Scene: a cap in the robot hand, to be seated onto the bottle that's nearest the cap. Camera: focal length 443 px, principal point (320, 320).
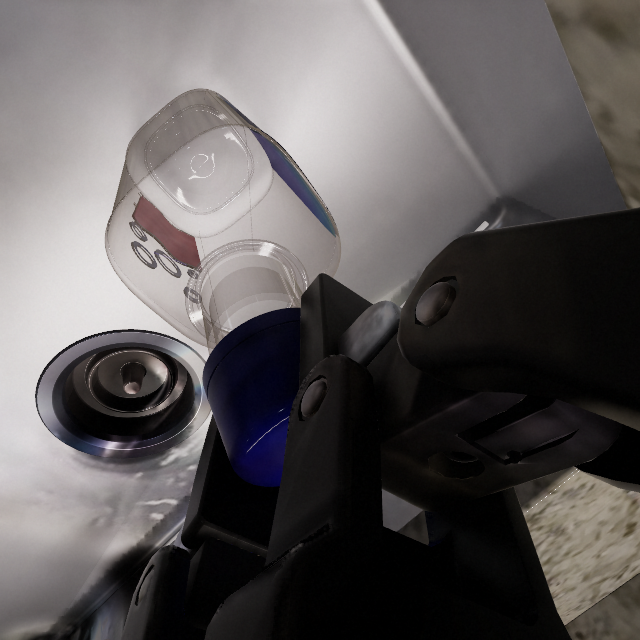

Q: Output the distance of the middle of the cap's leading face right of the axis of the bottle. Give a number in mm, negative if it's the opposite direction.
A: +0.1
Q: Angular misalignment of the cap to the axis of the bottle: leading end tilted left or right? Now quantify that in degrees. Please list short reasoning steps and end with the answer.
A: Leading end at (273, 361)
10 mm back along its center line: (290, 396)
If it were straight, that would be at (284, 391)
The difference has a component of 4.2 px right
At about 4.99 px/mm, that's 4.2 / 4.99 = 0.8 mm
Its tail end leans asin(0.8 / 10) = 5° that way, so its leading end points left
=> Left, 5°
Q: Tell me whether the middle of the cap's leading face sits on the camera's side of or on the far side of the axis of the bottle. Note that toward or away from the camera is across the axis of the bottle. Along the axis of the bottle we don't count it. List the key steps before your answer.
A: Leading end at (273, 361), bottle at (266, 342)
Gap along the axis ≈ 4.4 mm
Pushed straight on, it lands at (269, 350)
Its miss has a component of 8.3 px away from the camera
Scale that way ≈ 3.57 px/mm
Offset = 8.3 / 3.57 = 2.3 mm
=> Far side
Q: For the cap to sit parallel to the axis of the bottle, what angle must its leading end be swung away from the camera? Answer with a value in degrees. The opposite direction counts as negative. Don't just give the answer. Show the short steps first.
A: If it were straight, the cap would be seen about 39° from end-on
It's seen about 53° from end-on
Its tail end leans 53 - 39 = 14° away from the camera, so its leading end points towards the camera
=> +14
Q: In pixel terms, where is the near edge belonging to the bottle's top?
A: (249, 295)
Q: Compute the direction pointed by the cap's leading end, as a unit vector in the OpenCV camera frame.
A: [-0.42, -0.65, 0.63]
